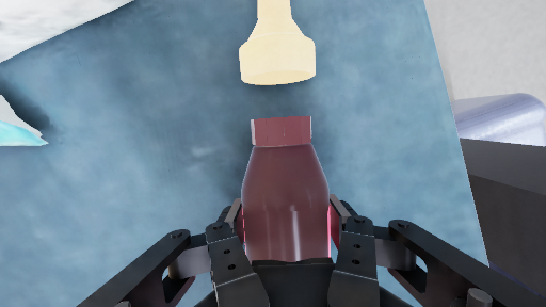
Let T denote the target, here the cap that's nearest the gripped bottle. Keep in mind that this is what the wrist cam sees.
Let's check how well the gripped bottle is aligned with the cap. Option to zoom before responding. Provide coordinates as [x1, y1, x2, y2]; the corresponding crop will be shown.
[130, 0, 420, 290]
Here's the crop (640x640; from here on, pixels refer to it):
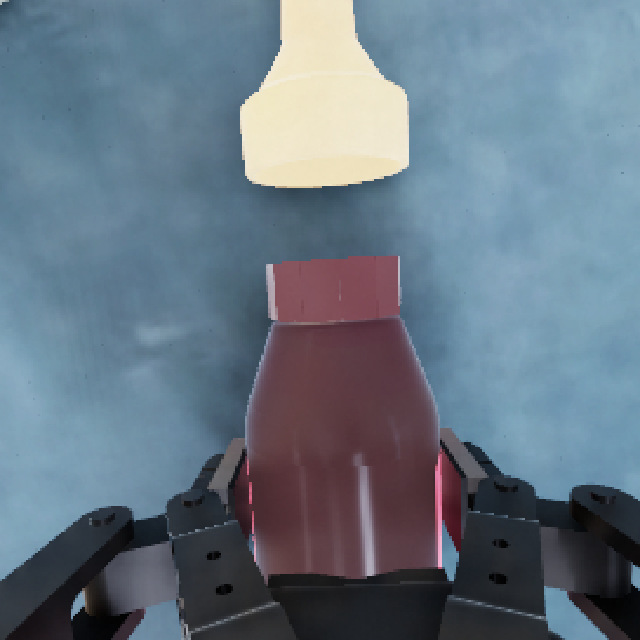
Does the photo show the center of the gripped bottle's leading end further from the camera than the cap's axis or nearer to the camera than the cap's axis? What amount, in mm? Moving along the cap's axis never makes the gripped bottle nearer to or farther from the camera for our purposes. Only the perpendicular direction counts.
Unclear from this view: probably between 9.0 mm nearer and 6.0 mm further. A closer look or another angle would help.
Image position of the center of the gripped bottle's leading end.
x=332, y=260
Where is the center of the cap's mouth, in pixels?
x=327, y=173
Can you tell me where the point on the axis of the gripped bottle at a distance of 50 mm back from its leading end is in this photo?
x=341, y=432
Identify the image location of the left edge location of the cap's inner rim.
x=255, y=179
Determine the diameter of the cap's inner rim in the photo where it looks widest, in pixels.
146 px
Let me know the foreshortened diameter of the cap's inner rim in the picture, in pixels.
28 px
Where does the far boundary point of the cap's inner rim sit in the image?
x=327, y=185
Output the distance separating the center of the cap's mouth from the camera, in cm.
13.0 cm
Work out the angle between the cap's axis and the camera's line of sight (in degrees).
80 degrees
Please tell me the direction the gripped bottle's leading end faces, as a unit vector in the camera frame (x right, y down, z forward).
[-0.06, -0.99, -0.14]
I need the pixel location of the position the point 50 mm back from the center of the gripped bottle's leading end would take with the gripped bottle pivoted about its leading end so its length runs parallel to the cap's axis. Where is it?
x=343, y=430
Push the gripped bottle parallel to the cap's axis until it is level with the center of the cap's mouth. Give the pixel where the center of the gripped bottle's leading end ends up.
x=327, y=175
